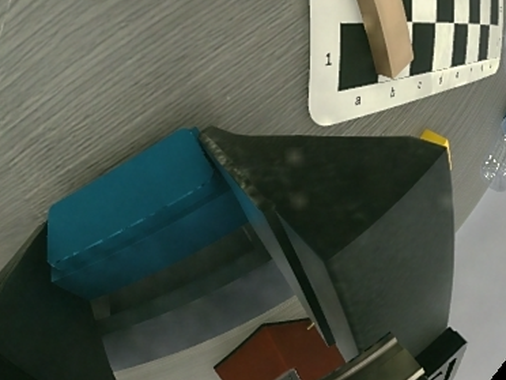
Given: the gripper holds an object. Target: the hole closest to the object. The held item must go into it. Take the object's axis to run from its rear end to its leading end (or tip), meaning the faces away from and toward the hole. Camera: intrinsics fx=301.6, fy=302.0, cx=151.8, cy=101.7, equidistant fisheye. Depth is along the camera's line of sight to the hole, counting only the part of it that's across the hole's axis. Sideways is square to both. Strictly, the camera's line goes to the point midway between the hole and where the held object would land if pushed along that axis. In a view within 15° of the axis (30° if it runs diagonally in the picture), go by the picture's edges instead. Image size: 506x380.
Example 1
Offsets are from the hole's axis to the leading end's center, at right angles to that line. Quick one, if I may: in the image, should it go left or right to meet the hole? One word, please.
left
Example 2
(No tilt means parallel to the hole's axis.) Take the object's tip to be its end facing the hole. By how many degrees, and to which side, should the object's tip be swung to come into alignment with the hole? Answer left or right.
6 degrees, left
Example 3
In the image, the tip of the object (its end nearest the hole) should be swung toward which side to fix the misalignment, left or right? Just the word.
left
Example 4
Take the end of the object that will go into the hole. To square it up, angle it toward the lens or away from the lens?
Toward the lens
